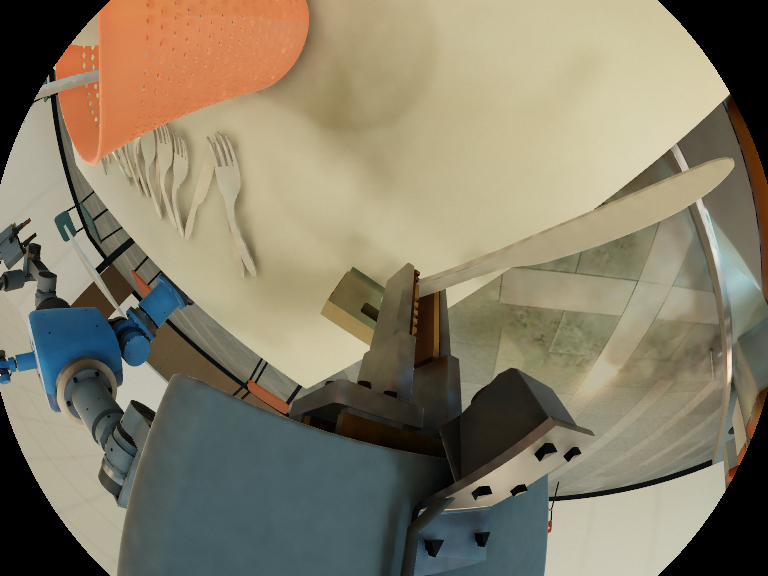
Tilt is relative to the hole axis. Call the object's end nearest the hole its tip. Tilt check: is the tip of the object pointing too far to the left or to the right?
left
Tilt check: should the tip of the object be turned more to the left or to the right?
right
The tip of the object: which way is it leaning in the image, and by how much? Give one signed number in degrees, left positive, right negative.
9°
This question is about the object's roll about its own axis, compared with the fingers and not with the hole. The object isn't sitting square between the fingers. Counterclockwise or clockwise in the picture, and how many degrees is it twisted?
Counterclockwise, 8°
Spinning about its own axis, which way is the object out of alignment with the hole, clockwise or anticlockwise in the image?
It's out anticlockwise.
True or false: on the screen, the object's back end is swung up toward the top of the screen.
False
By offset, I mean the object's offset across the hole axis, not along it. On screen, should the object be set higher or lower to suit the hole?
lower
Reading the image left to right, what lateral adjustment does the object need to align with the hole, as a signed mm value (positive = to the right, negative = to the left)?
-2.7 mm
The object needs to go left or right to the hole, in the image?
Left
